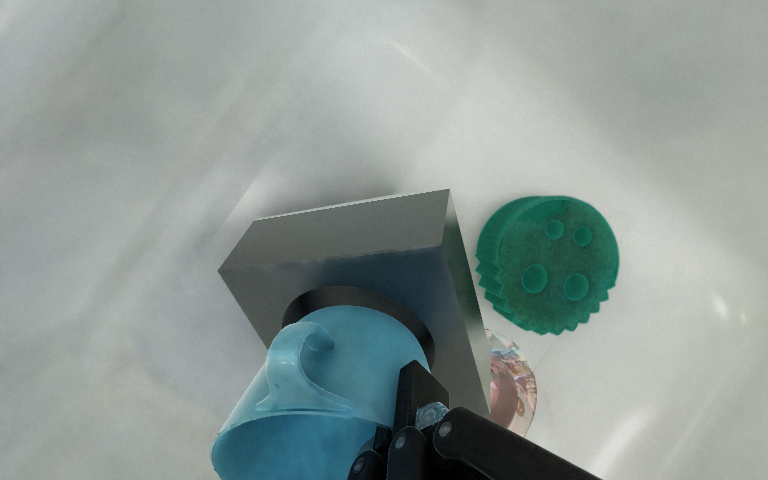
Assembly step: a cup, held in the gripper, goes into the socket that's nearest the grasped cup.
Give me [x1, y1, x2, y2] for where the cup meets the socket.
[140, 130, 490, 480]
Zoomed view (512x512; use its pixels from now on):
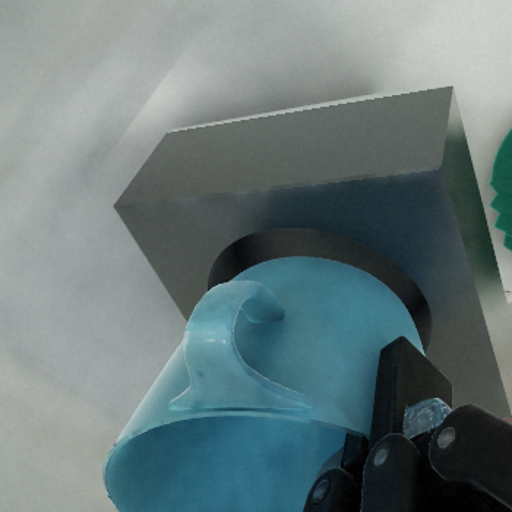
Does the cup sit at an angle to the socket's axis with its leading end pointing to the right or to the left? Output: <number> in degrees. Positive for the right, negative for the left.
-5
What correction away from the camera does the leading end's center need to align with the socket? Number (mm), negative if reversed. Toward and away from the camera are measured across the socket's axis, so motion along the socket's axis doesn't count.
4.8
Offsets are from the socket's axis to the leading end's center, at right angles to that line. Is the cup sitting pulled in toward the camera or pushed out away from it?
Pulled in toward the camera, 4.8 mm.
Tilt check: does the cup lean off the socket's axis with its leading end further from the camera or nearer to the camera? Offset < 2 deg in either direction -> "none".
none
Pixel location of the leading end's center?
[316, 319]
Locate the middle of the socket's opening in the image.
[318, 313]
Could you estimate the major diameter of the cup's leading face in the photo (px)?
188
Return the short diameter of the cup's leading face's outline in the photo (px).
117
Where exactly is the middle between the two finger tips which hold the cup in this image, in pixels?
[402, 370]
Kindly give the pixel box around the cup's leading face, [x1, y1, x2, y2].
[223, 253, 410, 374]
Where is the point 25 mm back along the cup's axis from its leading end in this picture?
[305, 382]
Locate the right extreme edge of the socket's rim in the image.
[428, 347]
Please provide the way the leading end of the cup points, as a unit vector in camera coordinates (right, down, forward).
[0.10, -0.62, 0.78]
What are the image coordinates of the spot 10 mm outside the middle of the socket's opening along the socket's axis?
[311, 335]
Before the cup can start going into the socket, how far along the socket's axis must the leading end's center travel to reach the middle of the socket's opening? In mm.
6.2 mm
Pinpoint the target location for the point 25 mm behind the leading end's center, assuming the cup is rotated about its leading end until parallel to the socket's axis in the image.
[298, 380]
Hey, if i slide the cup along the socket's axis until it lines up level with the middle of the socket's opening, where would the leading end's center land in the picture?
[320, 305]
